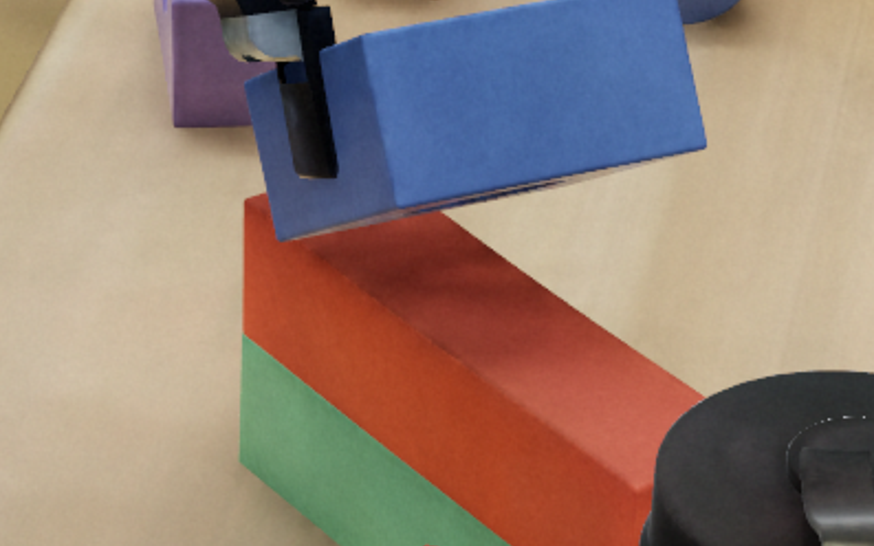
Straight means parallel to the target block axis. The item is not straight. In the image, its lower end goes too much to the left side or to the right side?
right
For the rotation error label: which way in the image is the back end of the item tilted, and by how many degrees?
Left, 15°
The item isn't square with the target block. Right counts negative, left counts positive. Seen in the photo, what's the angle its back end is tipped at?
15°
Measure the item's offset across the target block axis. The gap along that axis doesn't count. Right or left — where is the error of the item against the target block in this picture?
Left
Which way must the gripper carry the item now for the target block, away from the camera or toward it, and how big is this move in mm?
Toward the camera, 4.5 mm.
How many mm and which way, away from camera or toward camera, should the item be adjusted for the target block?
4.5 mm toward the camera.
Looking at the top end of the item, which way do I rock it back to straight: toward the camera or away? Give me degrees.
Toward the camera, 31°
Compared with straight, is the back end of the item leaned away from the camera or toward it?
Away from the camera
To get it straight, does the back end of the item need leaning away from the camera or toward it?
Toward the camera
